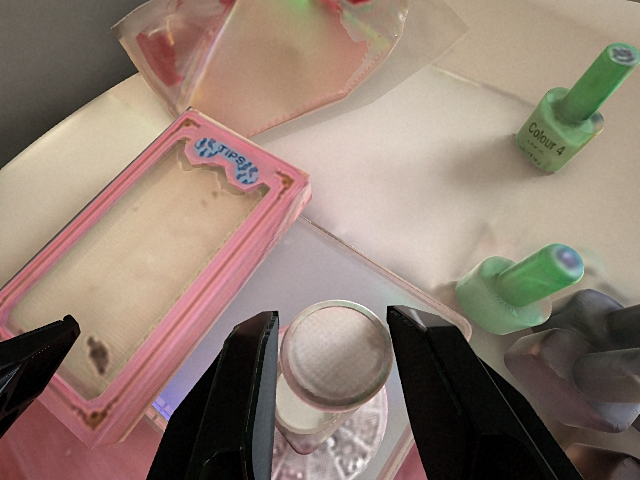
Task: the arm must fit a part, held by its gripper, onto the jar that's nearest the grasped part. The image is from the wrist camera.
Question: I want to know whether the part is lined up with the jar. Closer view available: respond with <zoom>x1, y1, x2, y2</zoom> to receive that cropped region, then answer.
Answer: <zoom>220, 220, 480, 480</zoom>
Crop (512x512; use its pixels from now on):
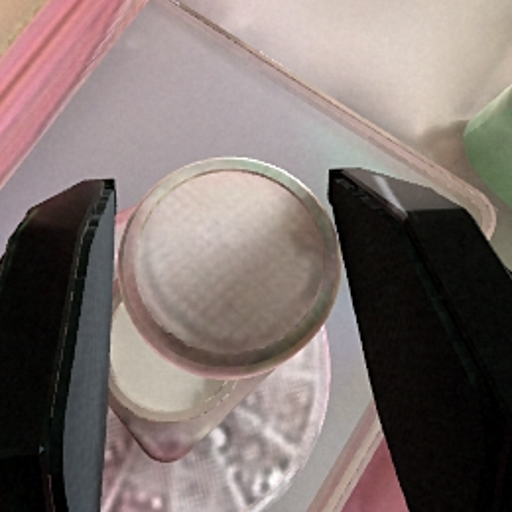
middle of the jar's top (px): (172, 340)
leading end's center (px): (228, 268)
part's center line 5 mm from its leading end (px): (230, 258)
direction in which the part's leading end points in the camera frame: [-0.02, 0.54, 0.84]
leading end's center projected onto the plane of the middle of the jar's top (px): (226, 279)
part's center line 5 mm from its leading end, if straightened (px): (228, 265)
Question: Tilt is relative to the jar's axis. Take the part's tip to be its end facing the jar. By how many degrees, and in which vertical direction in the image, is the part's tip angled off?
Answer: 11° down
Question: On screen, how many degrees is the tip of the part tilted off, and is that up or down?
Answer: 11°, down
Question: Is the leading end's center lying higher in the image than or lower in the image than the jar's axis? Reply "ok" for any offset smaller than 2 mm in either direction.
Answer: higher
